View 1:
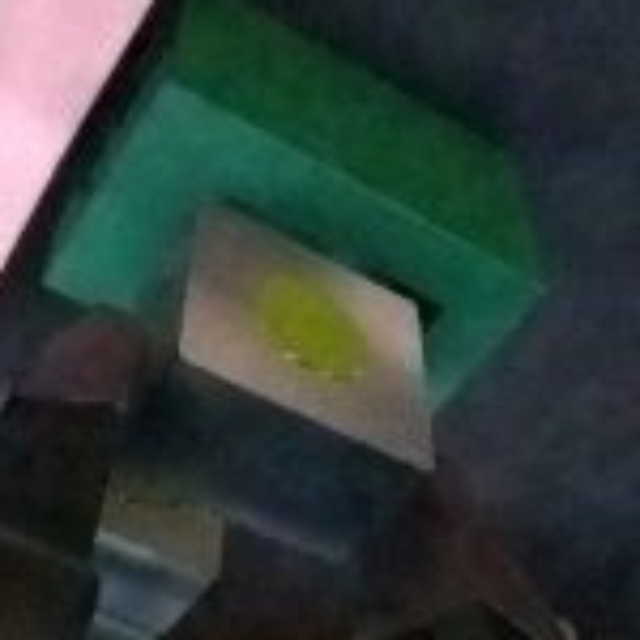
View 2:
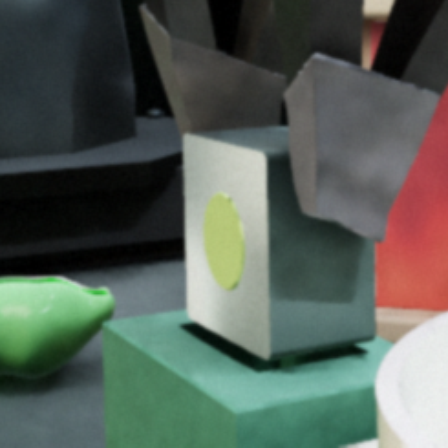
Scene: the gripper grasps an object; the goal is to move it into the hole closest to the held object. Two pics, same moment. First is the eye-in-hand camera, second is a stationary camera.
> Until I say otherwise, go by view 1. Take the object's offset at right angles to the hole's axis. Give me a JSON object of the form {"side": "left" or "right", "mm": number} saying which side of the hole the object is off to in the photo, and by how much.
{"side": "left", "mm": 4}
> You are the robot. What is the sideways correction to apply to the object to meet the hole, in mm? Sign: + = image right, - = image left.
+4 mm
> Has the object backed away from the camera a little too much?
No
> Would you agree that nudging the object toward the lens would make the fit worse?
Yes
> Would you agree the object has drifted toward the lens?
Yes
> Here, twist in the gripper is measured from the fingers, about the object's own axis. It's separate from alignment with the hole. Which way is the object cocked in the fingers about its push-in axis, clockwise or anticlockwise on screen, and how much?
anticlockwise, 2°
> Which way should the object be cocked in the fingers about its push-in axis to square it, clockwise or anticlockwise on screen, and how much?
clockwise, 2°
